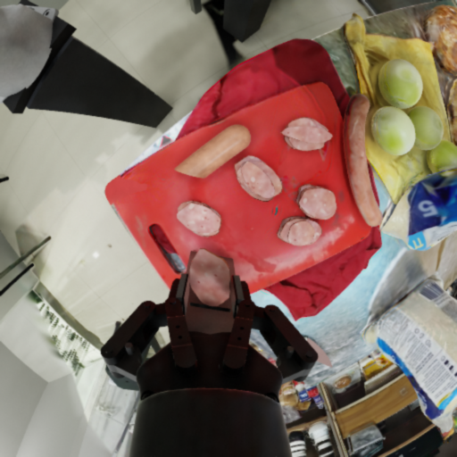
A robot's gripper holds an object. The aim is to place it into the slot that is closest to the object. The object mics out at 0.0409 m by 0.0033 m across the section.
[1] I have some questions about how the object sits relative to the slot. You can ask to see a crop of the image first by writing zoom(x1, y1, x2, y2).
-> zoom(150, 230, 260, 340)
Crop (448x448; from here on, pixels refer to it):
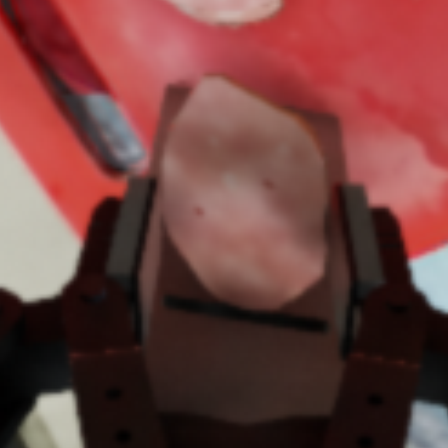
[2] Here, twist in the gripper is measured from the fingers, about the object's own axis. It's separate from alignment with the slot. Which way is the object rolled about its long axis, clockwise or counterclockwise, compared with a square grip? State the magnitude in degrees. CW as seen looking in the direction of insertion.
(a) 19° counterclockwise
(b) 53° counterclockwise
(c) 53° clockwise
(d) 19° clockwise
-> d
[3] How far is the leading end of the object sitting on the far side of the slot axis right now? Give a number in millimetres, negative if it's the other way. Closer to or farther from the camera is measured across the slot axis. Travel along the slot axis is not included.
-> -1.7
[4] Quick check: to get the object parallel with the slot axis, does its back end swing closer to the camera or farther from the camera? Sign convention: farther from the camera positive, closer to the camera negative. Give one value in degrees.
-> +3
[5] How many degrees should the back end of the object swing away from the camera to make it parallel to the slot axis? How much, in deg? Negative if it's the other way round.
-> +3
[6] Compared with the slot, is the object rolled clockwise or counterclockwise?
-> Clockwise
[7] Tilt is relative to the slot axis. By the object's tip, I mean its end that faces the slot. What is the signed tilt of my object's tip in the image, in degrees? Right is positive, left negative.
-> 13°
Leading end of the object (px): (249, 307)
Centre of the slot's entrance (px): (246, 315)
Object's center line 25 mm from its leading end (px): (244, 228)
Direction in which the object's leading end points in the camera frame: [0.00, 0.93, 0.38]
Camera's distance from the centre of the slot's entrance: 23.2 cm
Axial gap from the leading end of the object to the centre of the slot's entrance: 4.1 mm
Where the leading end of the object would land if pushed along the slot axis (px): (245, 319)
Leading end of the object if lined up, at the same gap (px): (249, 303)
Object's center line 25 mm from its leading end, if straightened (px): (269, 229)
